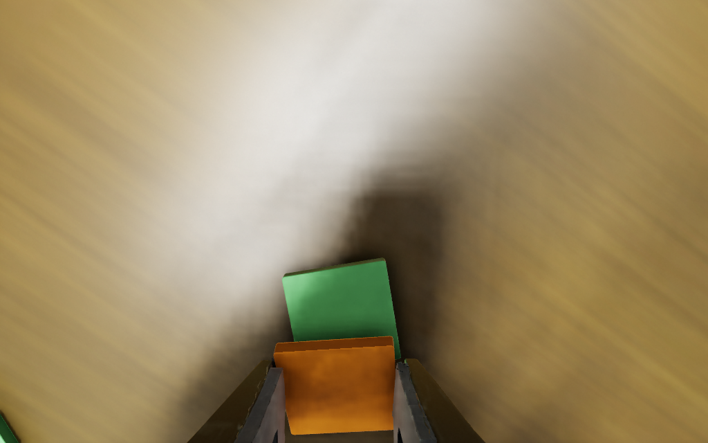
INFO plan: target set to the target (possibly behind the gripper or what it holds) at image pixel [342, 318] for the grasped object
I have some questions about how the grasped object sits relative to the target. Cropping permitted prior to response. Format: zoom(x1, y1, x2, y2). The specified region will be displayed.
zoom(130, 123, 450, 443)
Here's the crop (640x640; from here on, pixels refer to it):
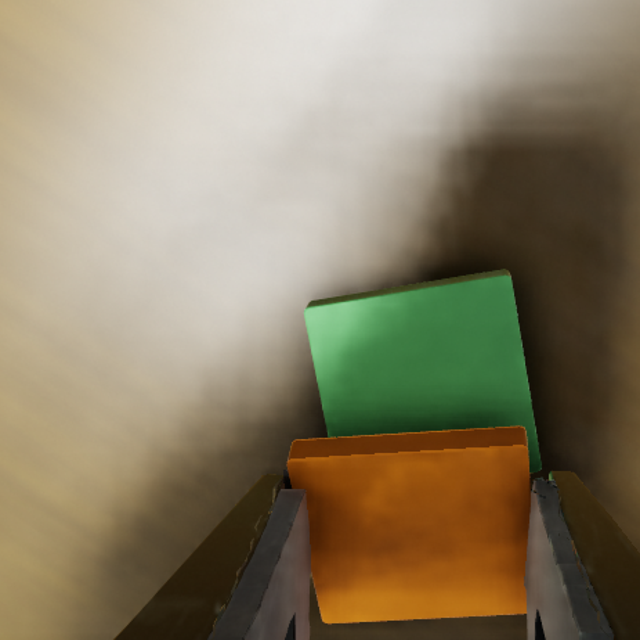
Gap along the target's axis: 9 mm
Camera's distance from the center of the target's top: 10.8 cm
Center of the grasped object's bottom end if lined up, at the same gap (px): (421, 422)
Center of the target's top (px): (424, 391)
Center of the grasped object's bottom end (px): (419, 517)
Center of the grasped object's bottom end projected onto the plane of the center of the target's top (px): (422, 479)
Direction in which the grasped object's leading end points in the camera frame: [0.01, -0.45, 0.89]
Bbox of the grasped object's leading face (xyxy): [290, 424, 536, 600]
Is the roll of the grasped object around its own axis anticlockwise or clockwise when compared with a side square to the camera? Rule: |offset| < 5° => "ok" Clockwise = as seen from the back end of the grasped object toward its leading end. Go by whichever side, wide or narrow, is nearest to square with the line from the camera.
Anticlockwise
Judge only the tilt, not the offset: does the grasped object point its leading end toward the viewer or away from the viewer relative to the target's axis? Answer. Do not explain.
Toward
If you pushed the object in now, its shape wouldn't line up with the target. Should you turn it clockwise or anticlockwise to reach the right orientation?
Turn it anticlockwise.
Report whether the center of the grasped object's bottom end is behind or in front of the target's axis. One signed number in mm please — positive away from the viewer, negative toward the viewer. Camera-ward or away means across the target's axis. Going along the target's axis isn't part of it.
11
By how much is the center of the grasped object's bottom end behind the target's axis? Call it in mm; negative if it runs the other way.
11
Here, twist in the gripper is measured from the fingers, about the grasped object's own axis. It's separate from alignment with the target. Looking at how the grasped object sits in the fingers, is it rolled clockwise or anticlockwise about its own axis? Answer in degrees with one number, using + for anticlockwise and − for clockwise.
6
